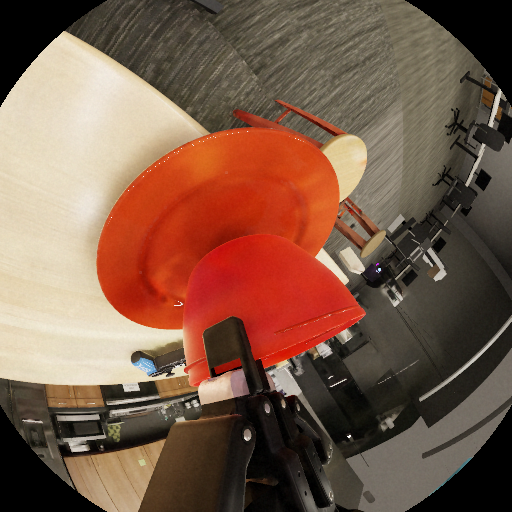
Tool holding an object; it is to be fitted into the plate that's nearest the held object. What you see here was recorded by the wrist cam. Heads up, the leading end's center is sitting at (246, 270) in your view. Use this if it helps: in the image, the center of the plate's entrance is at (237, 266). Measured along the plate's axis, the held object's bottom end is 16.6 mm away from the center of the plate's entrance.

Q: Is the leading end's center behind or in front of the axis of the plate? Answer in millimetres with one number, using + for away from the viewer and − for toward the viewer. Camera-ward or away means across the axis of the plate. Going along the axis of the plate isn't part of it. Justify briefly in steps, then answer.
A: Leading end at (246, 270), plate at (237, 266)
Gap along the axis ≈ 16.6 mm
Pushed straight in, it lands at (238, 257)
Its miss has a component of 7.2 px toward the viewer
Scale that way ≈ 0.57 px/mm
Offset = 7.2 / 0.57 = 12.6 mm
So: -12.6
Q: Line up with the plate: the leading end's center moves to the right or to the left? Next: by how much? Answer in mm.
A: 5.1 mm left
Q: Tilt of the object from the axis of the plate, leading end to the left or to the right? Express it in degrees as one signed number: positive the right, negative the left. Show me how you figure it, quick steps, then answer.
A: Leading end at (246, 270)
50 mm back along its center line: (266, 321)
If it were straight, that would be at (274, 317)
The difference has a component of 9.2 px to the left
At about 1.27 px/mm, that's 9.2 / 1.27 = 7.2 mm
Its back end leans asin(7.2 / 50) = 8° that way, so its leading end points to the right
So: +8
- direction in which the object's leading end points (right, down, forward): [-0.34, -0.77, 0.53]
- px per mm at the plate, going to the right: 1.0
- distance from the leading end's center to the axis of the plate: 13.6 mm
